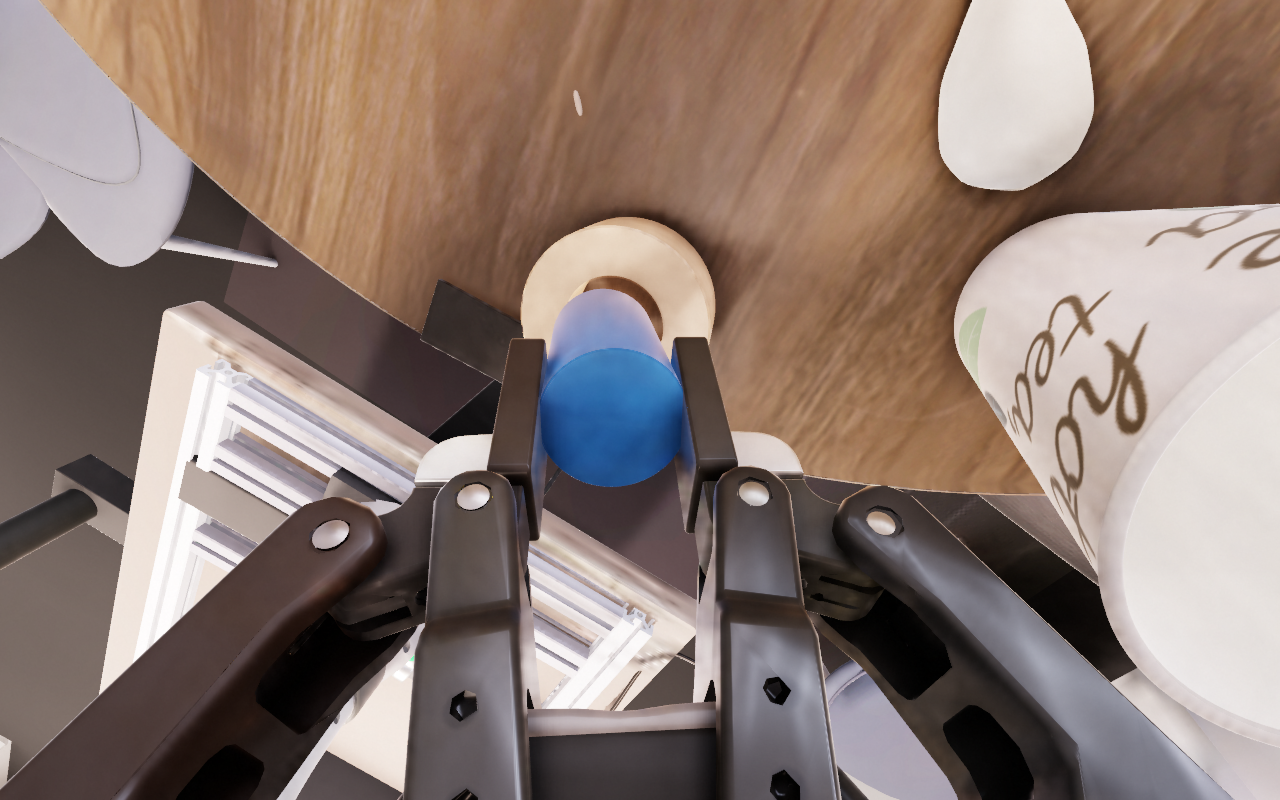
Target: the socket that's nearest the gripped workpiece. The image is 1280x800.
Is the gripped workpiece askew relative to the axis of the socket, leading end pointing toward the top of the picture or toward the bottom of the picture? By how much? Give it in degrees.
Down, 1°

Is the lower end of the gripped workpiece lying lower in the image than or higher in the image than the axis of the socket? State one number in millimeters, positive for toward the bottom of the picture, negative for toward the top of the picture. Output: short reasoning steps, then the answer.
Leading end at (603,338), socket at (612,326)
Gap along the axis ≈ 12.4 mm
Pushed straight in, it lands at (612,327)
Its miss has a component of 0.4 px toward the bottom of the picture
Scale that way ≈ 3.09 px/mm
Offset = 0.4 / 3.09 = 0.1 mm
=> 0.1

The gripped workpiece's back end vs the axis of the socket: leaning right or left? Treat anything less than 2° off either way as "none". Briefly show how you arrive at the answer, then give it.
Leading end at (603,338)
50 mm back along its center line: (611,403)
If it were straight, that would be at (547,407)
The difference has a component of 62.4 px right
At about 4.59 px/mm, that's 62.4 / 4.59 = 13.6 mm
Its back end leans asin(13.6 / 50) = 16° that way, so its leading end points left
=> Right

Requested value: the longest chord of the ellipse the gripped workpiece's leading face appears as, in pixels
101 px

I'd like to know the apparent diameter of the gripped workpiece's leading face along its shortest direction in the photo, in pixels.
97 px

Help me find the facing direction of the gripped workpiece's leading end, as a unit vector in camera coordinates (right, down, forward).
[-0.10, -0.37, 0.92]
